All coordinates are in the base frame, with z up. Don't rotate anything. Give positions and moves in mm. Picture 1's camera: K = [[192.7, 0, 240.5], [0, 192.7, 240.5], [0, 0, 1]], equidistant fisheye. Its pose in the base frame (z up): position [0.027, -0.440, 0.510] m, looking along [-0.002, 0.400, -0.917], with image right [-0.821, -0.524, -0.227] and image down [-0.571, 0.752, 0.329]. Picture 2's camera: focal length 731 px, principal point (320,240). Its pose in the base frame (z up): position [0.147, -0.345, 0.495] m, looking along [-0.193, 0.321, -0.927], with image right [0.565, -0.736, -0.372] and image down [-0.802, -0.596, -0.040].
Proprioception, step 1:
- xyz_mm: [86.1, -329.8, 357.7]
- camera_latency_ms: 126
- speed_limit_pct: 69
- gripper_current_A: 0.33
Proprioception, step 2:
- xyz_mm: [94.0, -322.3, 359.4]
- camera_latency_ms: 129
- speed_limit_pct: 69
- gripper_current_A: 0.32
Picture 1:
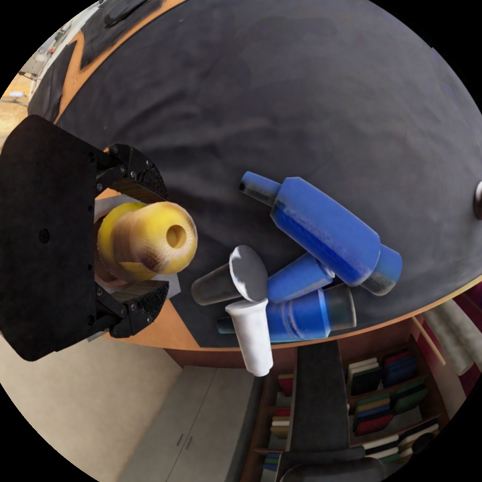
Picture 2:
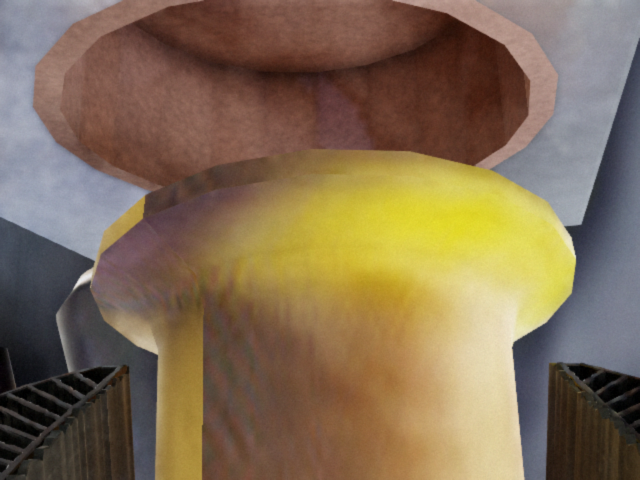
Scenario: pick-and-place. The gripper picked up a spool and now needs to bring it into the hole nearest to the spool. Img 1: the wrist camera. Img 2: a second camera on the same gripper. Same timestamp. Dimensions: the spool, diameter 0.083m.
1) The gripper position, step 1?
[86.1, -329.8, 357.7]
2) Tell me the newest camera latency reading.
129 ms
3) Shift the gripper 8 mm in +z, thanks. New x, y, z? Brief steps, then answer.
Now at [94.0, -322.3, 359.4]
Move by [0.0, 0.0, 8.0]
x: 94.0 + 0.0 = 94.0
y: -322.3 + 0.0 = -322.3
z: 359.4 + 8.0 = 367.4
Answer: [94.0, -322.3, 367.4]
